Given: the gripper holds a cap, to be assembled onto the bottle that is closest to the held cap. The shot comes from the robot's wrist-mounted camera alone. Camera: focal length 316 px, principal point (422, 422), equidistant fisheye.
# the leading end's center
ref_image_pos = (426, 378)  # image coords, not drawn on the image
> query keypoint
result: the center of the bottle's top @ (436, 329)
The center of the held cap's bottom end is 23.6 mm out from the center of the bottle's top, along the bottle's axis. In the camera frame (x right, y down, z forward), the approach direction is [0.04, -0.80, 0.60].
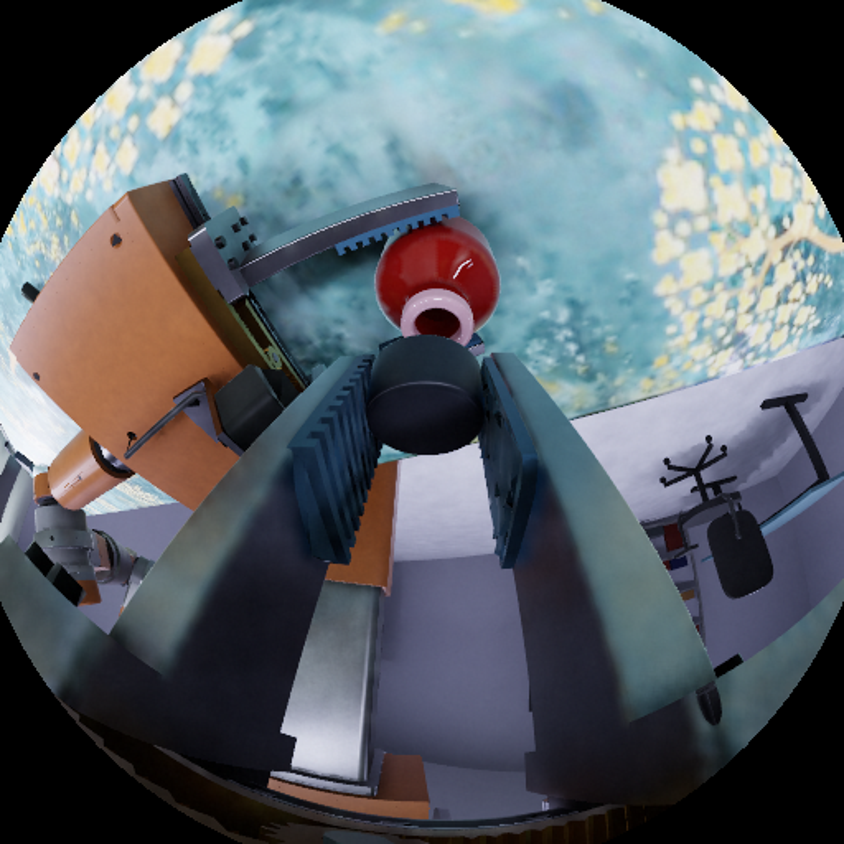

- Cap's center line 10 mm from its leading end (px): (424, 410)
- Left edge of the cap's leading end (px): (371, 377)
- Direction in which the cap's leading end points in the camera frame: [0.04, -0.78, 0.62]
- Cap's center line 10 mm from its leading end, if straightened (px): (424, 411)
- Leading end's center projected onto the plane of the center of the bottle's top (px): (429, 321)
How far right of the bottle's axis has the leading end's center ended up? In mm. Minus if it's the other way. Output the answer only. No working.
-2
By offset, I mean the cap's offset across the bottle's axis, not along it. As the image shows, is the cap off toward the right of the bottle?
No
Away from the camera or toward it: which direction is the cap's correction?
Away from the camera.
